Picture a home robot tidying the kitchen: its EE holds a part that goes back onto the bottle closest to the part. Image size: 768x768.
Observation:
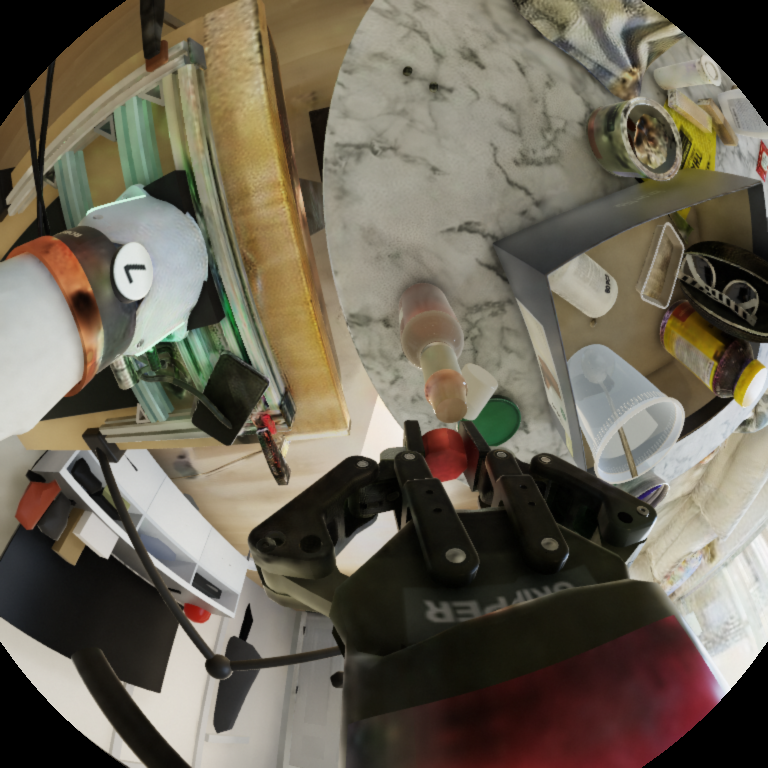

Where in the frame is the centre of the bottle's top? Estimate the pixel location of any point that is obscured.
(451, 411)
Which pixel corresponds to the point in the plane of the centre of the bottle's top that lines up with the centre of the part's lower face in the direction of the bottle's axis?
(435, 420)
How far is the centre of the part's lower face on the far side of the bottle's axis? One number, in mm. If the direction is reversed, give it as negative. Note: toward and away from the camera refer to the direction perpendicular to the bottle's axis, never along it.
4.2
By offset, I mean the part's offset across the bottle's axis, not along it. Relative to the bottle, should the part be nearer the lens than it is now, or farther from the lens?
Nearer
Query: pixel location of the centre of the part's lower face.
(439, 445)
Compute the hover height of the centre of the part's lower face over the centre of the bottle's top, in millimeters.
20.5 mm
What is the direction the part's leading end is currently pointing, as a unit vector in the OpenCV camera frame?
[0.01, -0.55, 0.84]
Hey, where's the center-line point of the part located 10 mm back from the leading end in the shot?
(442, 460)
